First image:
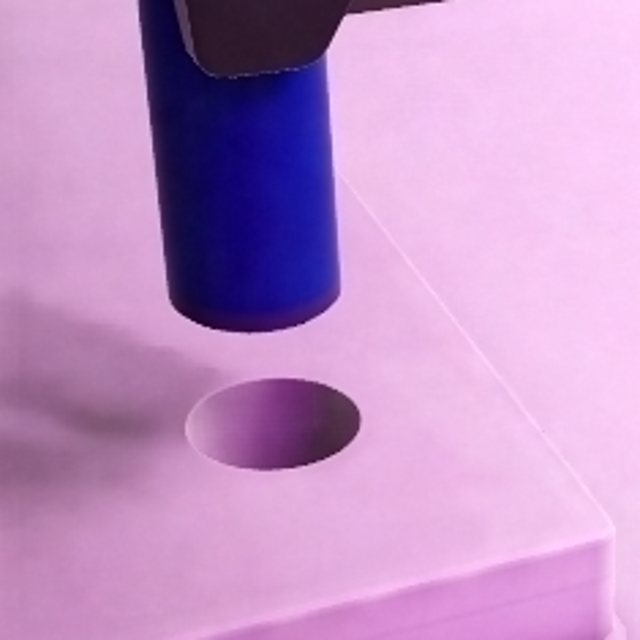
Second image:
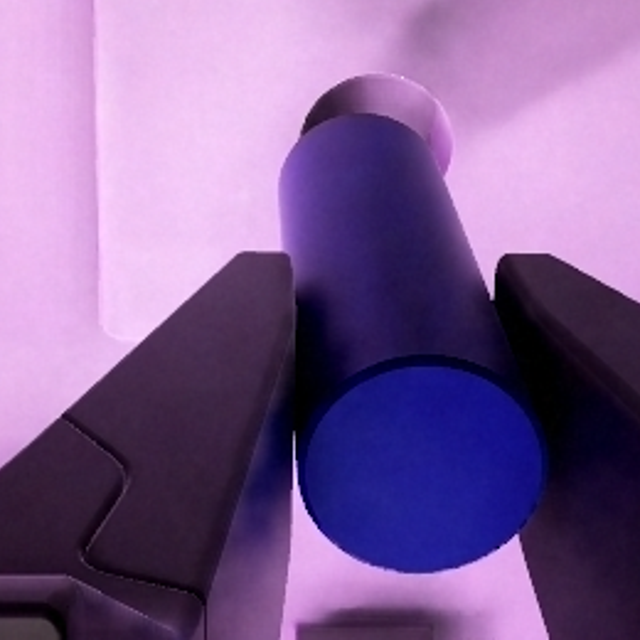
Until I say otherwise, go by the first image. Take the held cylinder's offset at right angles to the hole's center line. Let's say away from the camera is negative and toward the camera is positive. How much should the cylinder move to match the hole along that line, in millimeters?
-3 mm

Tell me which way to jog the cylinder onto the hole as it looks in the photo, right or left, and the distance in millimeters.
Right, 1 millimeter

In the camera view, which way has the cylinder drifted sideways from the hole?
To the left
